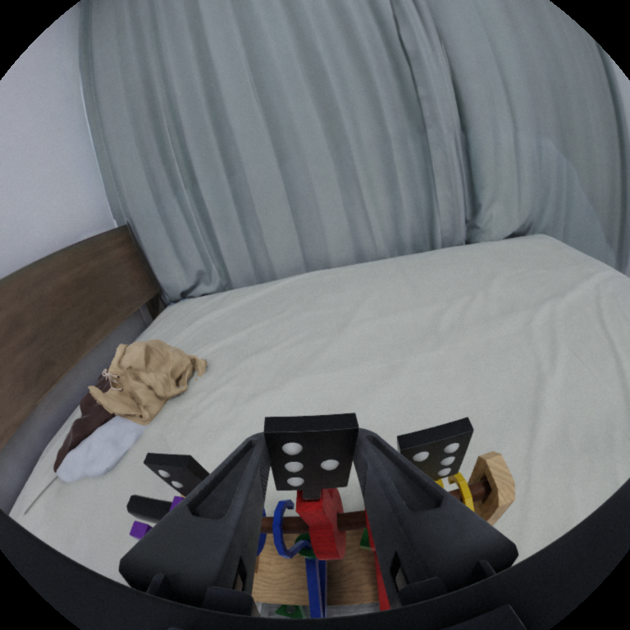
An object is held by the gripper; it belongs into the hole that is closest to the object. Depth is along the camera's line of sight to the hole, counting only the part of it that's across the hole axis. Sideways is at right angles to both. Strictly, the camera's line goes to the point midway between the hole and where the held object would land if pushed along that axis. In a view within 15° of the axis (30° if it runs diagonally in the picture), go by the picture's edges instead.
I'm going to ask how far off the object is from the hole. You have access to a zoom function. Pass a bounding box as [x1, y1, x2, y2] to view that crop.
[270, 460, 370, 560]
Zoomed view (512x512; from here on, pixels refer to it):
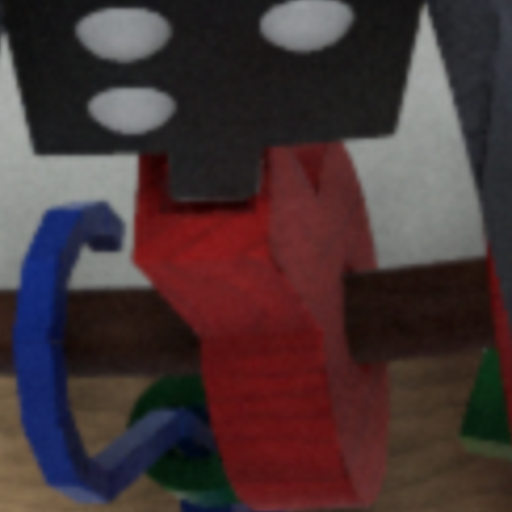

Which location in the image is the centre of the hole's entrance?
[201, 182]

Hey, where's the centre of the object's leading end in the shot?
[214, 186]

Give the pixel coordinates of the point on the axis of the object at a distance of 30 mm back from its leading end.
[212, 29]

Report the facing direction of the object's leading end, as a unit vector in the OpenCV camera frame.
[-0.01, 0.89, 0.45]

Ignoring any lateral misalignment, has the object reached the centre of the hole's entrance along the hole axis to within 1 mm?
No

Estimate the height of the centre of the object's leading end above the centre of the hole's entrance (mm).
11.6 mm

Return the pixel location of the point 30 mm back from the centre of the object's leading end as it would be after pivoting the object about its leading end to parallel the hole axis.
[115, 33]

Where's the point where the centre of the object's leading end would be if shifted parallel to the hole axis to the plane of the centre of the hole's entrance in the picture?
[243, 231]

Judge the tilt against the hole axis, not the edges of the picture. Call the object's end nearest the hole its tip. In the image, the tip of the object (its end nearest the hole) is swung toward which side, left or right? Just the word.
left

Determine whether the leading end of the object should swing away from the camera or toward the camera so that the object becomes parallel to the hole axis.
Toward

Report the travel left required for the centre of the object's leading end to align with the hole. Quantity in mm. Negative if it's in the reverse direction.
0.8

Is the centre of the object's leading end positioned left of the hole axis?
No

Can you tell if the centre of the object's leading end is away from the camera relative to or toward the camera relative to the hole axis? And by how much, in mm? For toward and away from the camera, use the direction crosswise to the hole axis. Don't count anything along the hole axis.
Toward, 7.5 mm

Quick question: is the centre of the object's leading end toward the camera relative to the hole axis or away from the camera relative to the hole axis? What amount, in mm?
Toward, 7.5 mm

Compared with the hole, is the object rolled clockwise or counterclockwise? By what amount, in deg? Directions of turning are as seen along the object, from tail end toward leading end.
Counterclockwise, 5°

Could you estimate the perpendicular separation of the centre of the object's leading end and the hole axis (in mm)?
7.5 mm
